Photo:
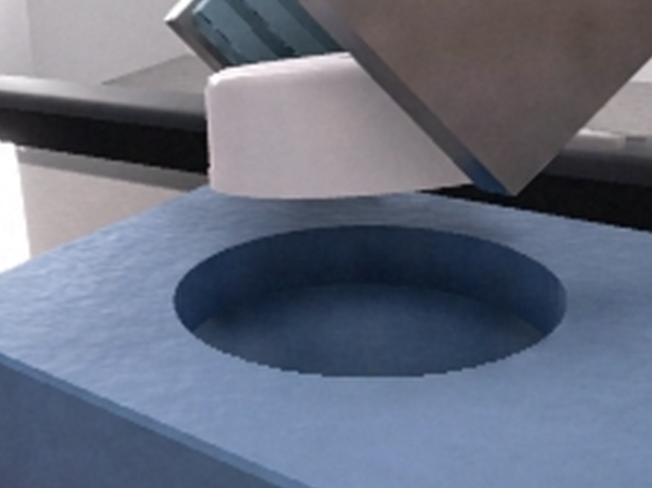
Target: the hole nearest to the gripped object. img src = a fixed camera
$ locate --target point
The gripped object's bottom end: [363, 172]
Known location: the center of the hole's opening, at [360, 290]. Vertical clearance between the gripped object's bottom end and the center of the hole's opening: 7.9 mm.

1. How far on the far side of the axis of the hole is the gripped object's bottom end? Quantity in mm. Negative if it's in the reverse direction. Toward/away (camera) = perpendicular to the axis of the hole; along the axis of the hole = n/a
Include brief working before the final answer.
Bottom at [363, 172], hole at [360, 290]
Gap along the axis ≈ 7.9 mm
Pushed straight in, it lands at [363, 245]
Its miss has a component of 44.7 px away from the camera
Scale that way ≈ 3.89 px/mm
Offset = 44.7 / 3.89 = 11.5 mm
=> +11.5
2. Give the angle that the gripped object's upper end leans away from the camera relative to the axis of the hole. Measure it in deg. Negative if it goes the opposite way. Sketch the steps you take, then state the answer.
Bottom at [363, 172]
10 mm back along its center line: [358, 71]
If it were straight, that would be at [363, 73]
The difference has a component of 4.0 px away from the camera
At about 2.3 px/mm, that's 4.0 / 2.3 = 1.7 mm
Its upper end leans asin(1.7 / 10) = 10° that way, so its bottom points towards the camera
=> +10
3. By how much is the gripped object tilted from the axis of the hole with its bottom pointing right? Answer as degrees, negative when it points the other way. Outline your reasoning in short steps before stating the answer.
Bottom at [363, 172]
10 mm back along its center line: [358, 71]
If it were straight, that would be at [363, 73]
The difference has a component of 5.2 px left
At about 10.74 px/mm, that's 5.2 / 10.74 = 0.5 mm
Its upper end leans asin(0.5 / 10) = 3° that way, so its bottom points right
=> +3
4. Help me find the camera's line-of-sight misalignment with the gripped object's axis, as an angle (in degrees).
82°
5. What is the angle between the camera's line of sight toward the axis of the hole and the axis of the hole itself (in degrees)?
66°
